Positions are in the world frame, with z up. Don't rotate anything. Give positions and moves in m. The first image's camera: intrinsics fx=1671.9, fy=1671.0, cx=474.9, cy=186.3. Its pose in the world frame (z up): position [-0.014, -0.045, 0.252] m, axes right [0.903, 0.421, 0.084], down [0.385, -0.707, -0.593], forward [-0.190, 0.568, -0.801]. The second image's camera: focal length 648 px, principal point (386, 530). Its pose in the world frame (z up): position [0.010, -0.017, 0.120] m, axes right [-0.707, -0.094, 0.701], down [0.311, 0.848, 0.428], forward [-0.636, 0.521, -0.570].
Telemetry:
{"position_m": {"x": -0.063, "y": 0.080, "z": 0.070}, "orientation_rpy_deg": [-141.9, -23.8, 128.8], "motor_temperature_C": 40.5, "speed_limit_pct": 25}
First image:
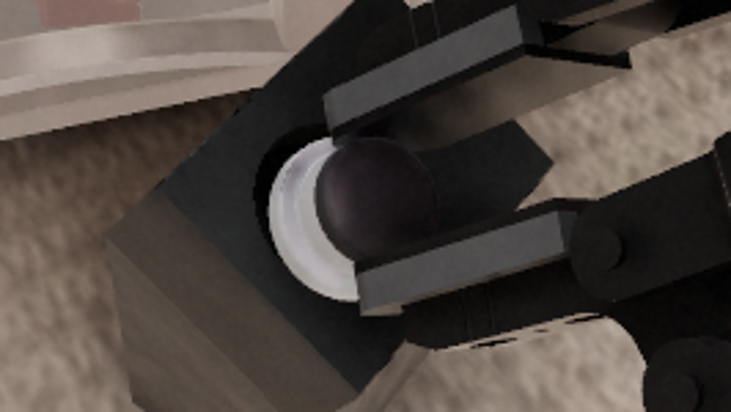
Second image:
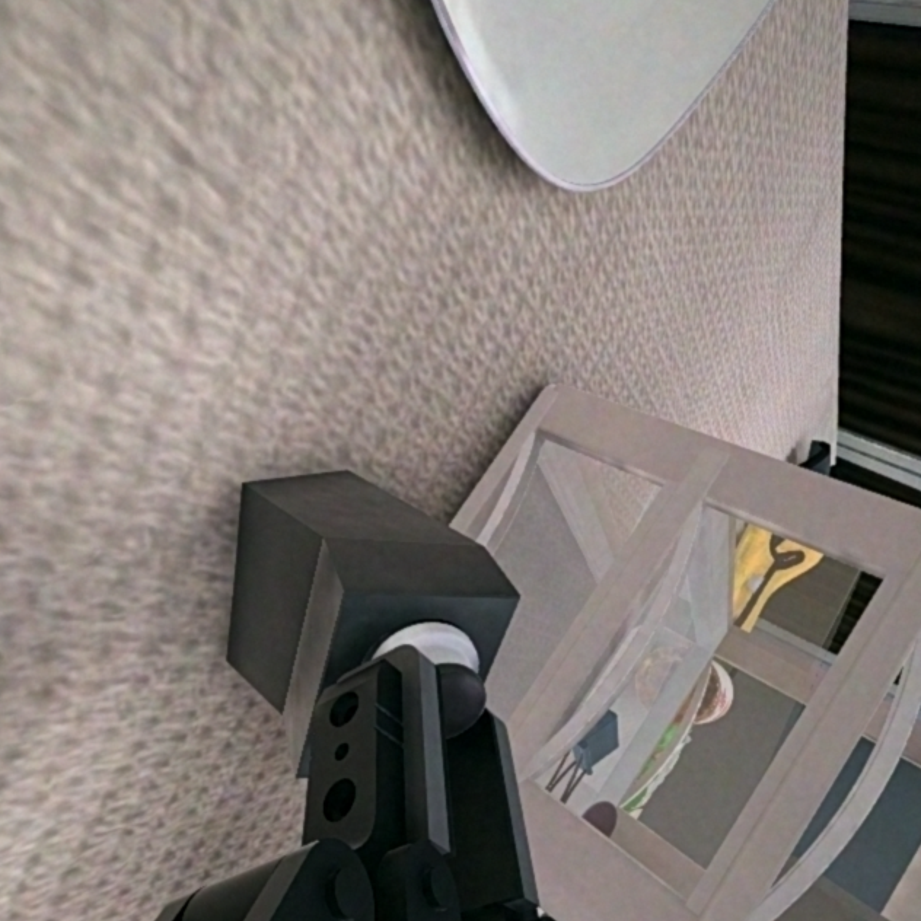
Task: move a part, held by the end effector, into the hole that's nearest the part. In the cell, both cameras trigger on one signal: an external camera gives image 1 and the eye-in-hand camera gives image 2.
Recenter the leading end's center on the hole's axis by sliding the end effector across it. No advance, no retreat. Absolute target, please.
{"x": -0.064, "y": 0.084, "z": 0.070}

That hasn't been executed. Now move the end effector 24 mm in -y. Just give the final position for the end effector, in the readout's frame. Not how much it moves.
{"x": -0.063, "y": 0.056, "z": 0.070}
